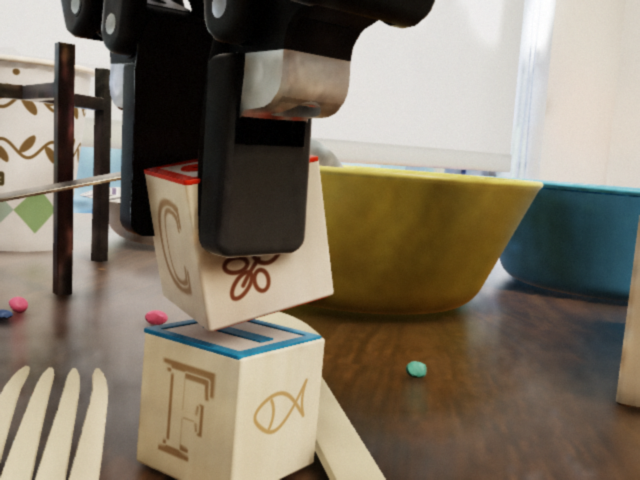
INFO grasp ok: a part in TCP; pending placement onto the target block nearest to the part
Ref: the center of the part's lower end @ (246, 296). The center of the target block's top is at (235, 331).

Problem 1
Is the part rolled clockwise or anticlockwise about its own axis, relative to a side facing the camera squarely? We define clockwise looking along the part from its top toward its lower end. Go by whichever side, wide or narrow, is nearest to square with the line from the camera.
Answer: anticlockwise
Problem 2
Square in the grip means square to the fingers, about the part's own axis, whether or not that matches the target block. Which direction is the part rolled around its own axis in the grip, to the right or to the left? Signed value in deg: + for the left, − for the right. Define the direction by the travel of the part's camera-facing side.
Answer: 11
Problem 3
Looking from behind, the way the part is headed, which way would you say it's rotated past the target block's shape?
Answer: Clockwise.
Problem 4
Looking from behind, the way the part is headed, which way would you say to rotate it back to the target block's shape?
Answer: Counterclockwise.
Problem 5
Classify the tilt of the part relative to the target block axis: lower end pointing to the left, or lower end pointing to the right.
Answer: right
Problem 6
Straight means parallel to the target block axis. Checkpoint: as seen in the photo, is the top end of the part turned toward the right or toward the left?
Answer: left
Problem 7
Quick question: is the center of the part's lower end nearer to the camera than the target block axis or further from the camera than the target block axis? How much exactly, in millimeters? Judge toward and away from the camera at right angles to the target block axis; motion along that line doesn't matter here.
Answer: 2.0 mm further
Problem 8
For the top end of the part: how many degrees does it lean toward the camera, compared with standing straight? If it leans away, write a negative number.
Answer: +8°
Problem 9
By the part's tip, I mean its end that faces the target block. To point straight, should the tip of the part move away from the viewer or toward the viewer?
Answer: toward
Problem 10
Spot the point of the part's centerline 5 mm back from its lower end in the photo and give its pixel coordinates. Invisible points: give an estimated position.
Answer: (243, 275)
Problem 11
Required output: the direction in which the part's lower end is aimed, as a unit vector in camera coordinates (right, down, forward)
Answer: [0.10, 0.96, 0.27]
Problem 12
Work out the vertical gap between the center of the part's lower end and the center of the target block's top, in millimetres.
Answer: 7.6
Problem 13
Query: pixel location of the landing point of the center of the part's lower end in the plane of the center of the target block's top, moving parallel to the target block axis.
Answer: (243, 329)
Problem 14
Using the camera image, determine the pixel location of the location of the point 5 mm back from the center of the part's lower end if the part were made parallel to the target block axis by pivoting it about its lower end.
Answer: (247, 274)
